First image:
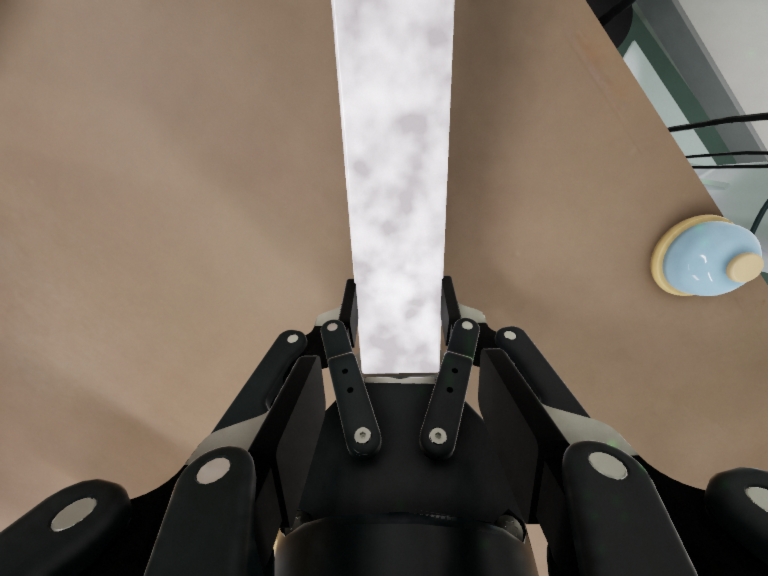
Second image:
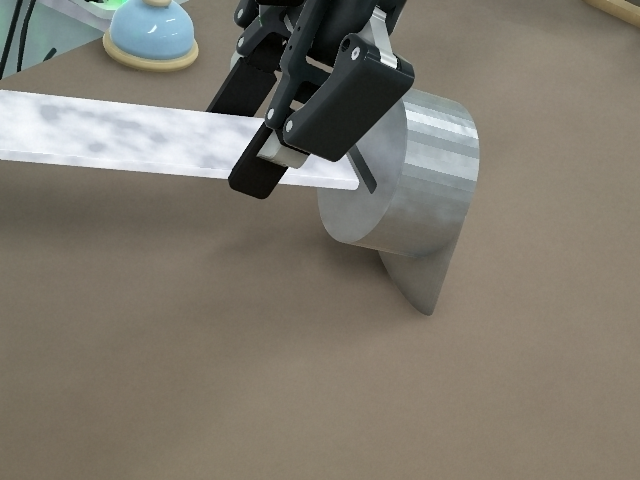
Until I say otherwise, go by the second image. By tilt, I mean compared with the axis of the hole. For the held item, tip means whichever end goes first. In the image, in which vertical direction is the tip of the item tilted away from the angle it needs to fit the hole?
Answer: Up
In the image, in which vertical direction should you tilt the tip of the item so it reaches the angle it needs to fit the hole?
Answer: Down
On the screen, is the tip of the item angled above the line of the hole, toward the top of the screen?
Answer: Yes
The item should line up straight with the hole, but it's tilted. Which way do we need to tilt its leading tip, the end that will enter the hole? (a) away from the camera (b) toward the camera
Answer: a
